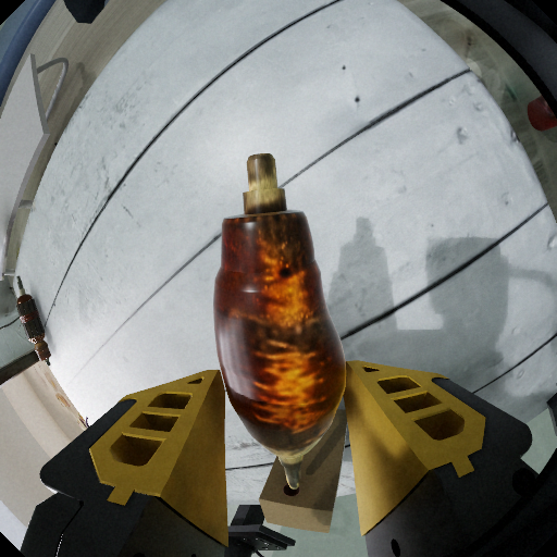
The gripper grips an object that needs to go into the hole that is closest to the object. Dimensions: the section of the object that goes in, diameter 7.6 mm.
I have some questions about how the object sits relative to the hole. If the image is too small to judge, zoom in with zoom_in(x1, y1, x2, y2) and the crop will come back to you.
zoom_in(260, 447, 370, 557)
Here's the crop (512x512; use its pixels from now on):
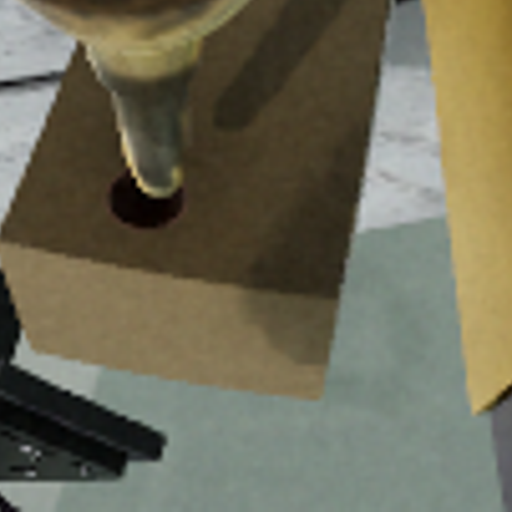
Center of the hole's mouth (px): (146, 197)
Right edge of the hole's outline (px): (185, 193)
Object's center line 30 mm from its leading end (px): (142, 54)
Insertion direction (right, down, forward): [0.09, 0.96, 0.25]
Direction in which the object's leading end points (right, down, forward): [0.10, 0.95, 0.30]
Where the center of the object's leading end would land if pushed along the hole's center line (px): (162, 195)
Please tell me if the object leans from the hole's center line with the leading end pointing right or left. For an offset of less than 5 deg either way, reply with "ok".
ok
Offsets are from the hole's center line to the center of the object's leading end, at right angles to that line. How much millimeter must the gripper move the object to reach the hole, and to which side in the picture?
1.9 mm to the left
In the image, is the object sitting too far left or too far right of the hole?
Right
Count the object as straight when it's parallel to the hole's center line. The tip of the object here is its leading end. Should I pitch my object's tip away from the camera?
No.
